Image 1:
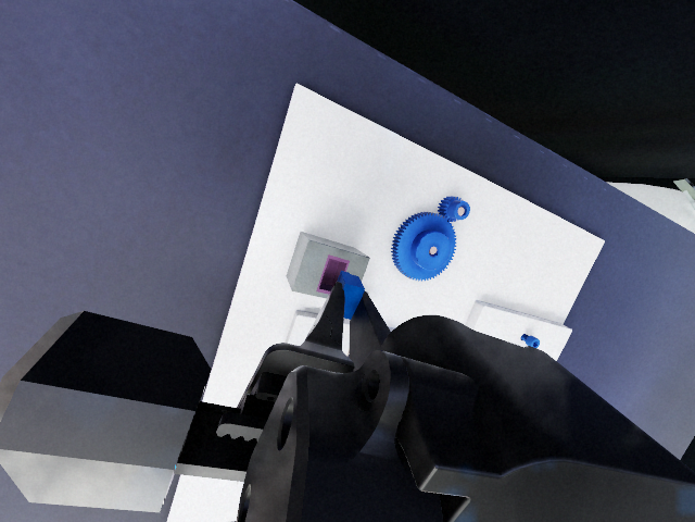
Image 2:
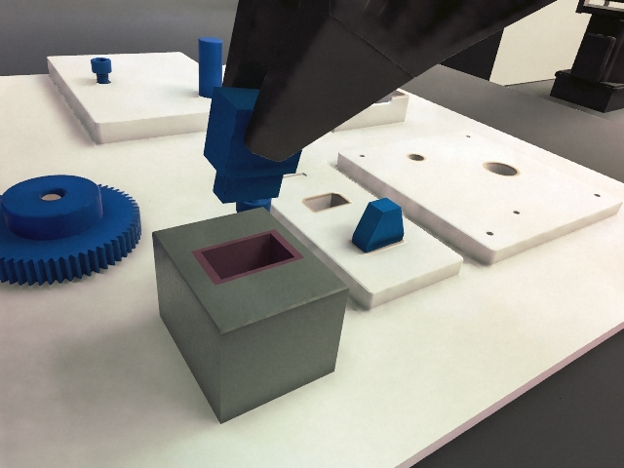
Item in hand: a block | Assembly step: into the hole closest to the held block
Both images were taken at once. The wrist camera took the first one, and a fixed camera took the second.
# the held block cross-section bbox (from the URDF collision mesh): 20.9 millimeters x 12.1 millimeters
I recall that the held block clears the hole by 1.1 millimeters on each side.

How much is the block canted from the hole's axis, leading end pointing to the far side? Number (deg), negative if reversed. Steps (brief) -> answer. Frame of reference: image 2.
Leading end at (244, 192)
10 mm back along its center line: (251, 158)
If it were straight, that would be at (245, 157)
The difference has a component of 0.8 px to the near side
At about 1.62 px/mm, that's 0.8 / 1.62 = 0.5 mm
Its tail end leans asin(0.5 / 10) = 3° that way, so its leading end points to the far side
=> 3
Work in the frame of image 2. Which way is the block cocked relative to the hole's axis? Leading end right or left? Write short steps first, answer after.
Leading end at (244, 192)
10 mm back along its center line: (251, 158)
If it were straight, that would be at (245, 157)
The difference has a component of 6.8 px right
At about 4.02 px/mm, that's 6.8 / 4.02 = 1.7 mm
Its tail end leans asin(1.7 / 10) = 10° that way, so its leading end points left
=> left
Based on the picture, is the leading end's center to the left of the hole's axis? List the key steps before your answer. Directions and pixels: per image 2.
Leading end at (244, 192), hole at (247, 254)
Gap along the axis ≈ 20.6 mm
Pushed straight in, it lands at (242, 256)
Its miss has a component of 5.2 px left
Scale that way ≈ 3.53 px/mm
Offset = 5.2 / 3.53 = 1.5 mm
=> yes
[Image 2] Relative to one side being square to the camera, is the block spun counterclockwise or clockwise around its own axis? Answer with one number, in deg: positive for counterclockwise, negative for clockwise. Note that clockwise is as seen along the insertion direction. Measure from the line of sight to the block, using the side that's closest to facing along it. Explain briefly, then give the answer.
Across its leading end, its midline runs from (215, 195) to (270, 189)
Square to the camera, that would run from (212, 185) to (275, 199)
So it's rolled about 35° counterclockwise
=> 35
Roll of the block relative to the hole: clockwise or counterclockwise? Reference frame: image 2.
counterclockwise
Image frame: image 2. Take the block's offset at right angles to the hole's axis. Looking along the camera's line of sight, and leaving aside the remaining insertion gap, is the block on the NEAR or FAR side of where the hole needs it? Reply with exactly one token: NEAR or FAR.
NEAR
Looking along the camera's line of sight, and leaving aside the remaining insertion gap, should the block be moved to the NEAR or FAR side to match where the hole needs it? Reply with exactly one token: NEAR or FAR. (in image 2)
FAR
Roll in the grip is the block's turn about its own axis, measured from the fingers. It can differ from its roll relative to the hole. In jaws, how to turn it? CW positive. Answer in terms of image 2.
+5°
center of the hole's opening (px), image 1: (333, 276)
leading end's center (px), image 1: (342, 283)
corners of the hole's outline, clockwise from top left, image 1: (329, 258), (347, 263), (337, 292), (318, 288)
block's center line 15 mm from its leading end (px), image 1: (346, 293)
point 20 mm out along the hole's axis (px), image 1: (341, 285)
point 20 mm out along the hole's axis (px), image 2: (249, 192)
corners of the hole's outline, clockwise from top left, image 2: (199, 251), (270, 233), (295, 257), (221, 279)
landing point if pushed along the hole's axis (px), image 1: (333, 273)
